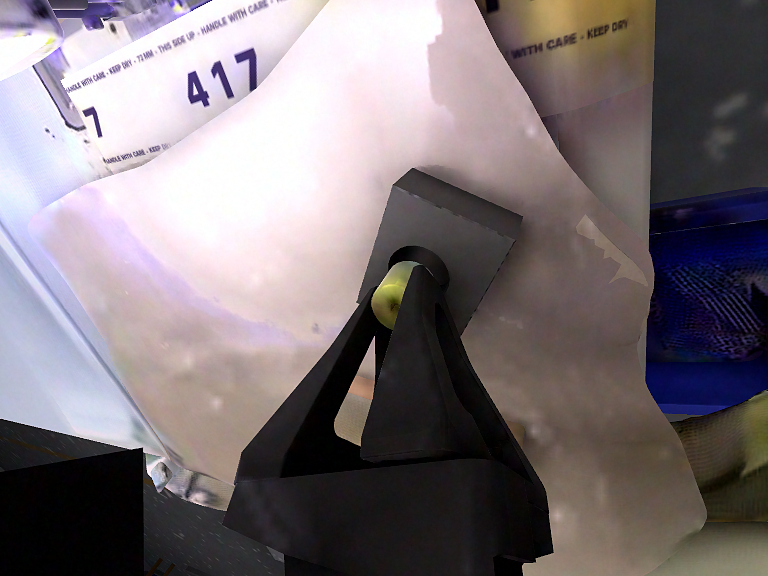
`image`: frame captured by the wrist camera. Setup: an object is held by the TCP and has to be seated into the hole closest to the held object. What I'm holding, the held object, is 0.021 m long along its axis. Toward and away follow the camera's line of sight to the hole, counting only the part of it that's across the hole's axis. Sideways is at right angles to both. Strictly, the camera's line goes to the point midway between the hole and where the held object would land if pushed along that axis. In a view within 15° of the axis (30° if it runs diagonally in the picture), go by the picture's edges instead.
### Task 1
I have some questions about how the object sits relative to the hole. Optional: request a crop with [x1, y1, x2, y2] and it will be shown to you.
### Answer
[360, 200, 470, 310]
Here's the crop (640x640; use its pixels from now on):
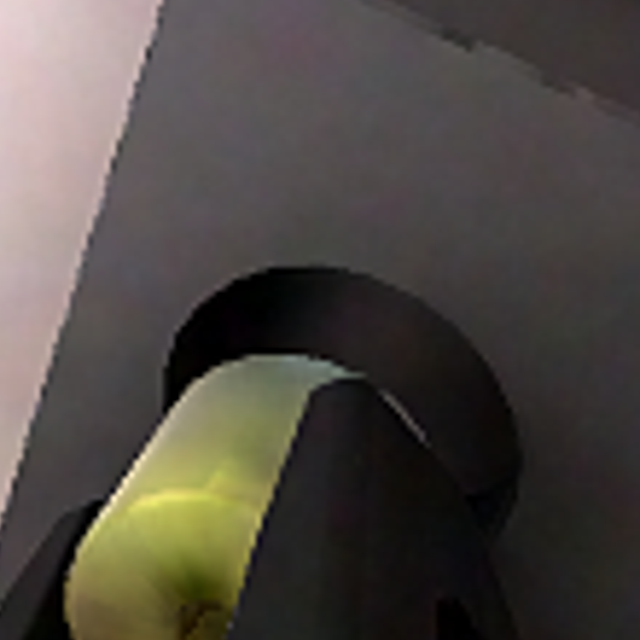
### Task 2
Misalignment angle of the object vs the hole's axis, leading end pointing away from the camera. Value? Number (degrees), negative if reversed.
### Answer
6
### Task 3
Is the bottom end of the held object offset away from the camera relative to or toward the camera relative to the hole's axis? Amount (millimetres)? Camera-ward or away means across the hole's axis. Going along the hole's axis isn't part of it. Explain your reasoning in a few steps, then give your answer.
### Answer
Leading end at x=298, y=485, hole at x=338, y=432
Gap along the axis ≈ 5.5 mm
Pushed straight in, it lands at x=324, y=446
Its miss has a component of 18.9 px away from the camera
Scale that way ≈ 11.68 px/mm
Offset = 18.9 / 11.68 = 1.6 mm
Final answer: away, 1.6 mm
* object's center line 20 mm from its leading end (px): x=215, y=626
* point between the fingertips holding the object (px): x=255, y=492
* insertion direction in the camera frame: [0.37, -0.51, 0.77]
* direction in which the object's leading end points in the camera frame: [0.31, -0.44, 0.84]
